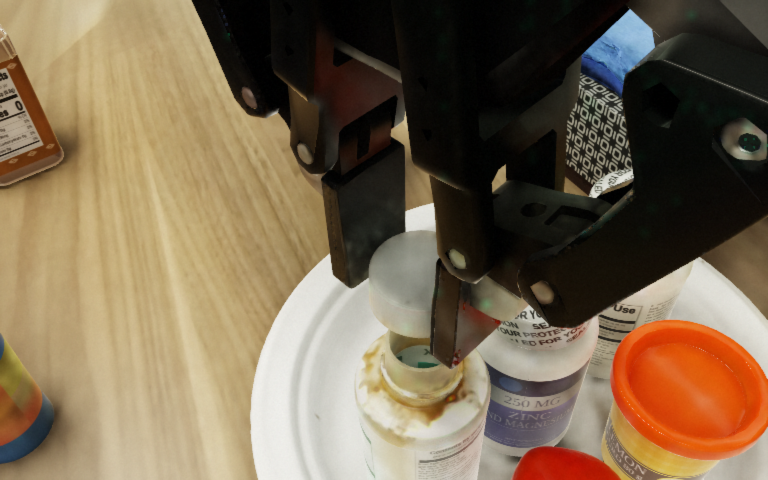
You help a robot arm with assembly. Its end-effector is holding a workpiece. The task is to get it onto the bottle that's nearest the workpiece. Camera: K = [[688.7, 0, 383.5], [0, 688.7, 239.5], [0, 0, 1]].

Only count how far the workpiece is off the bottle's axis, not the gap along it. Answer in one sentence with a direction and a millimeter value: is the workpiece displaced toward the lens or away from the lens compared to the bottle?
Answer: It is displaced 3.7 mm toward the lens.
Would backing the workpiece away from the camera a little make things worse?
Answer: No
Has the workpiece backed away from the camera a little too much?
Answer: No
